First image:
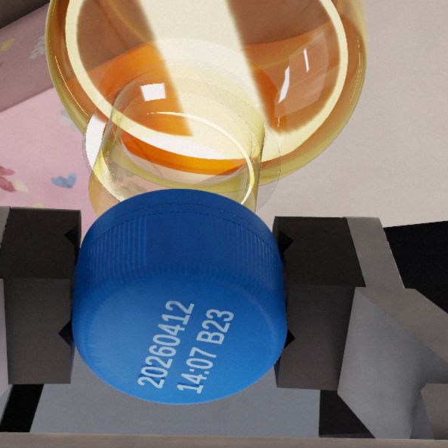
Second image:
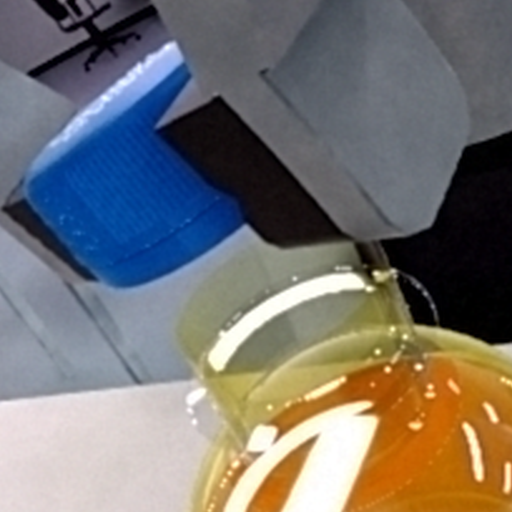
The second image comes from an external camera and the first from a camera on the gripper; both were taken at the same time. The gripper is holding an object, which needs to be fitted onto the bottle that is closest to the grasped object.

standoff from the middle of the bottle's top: 18 mm
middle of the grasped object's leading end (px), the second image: [206, 202]
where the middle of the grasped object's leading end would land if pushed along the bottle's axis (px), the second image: [276, 328]
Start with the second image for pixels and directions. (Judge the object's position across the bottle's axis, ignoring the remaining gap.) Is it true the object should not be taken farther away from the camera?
Yes
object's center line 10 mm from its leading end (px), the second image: [146, 129]
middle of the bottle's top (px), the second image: [296, 329]
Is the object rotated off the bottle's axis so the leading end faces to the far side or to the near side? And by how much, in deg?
5° to the near side
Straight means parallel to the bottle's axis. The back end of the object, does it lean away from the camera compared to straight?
Yes
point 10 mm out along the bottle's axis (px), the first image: [167, 220]
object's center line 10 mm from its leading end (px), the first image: [179, 317]
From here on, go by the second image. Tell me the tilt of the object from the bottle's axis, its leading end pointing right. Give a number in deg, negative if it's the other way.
8
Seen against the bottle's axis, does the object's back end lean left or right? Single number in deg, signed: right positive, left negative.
-8
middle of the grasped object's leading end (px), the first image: [179, 261]
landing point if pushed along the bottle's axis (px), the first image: [196, 174]
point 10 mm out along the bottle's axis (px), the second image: [259, 258]
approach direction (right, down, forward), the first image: [0.14, -0.60, 0.79]
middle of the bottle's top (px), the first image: [177, 173]
